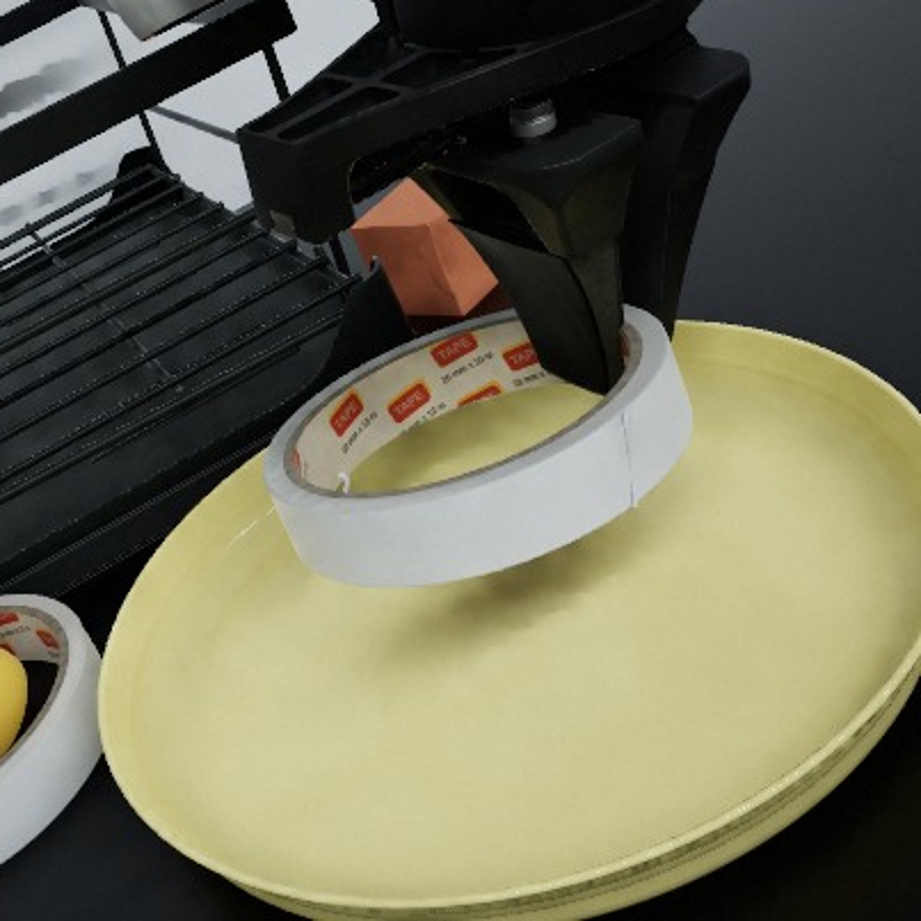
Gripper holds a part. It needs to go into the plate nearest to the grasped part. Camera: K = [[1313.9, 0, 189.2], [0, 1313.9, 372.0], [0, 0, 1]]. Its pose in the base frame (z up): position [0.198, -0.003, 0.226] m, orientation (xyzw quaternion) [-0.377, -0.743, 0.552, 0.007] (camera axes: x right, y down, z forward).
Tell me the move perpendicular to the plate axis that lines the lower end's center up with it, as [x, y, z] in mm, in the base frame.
[14.1, 5.0, 0.0]
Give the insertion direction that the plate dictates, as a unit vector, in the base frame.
[0.00, 0.00, -1.00]
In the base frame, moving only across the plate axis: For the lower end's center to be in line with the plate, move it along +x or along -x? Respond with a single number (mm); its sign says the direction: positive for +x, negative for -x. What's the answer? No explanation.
14
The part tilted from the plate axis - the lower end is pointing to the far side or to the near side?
Near side
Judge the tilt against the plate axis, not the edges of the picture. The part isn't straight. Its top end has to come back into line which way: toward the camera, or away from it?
toward
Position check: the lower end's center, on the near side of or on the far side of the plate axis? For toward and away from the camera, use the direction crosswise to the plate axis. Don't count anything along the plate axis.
Far side
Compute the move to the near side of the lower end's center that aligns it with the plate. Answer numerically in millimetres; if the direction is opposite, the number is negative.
13
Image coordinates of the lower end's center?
(485, 469)
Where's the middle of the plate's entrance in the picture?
(477, 548)
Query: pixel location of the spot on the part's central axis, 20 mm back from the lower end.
(454, 391)
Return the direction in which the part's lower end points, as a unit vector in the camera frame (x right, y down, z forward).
[0.40, 0.87, 0.29]
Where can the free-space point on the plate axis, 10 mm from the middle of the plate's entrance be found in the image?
(462, 512)
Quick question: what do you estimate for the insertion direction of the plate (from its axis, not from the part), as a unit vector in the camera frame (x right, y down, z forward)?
[0.41, 0.83, 0.39]
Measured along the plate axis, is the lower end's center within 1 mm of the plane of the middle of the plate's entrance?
No
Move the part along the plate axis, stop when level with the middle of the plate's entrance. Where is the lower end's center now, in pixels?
(499, 505)
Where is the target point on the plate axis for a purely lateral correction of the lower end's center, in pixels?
(462, 511)
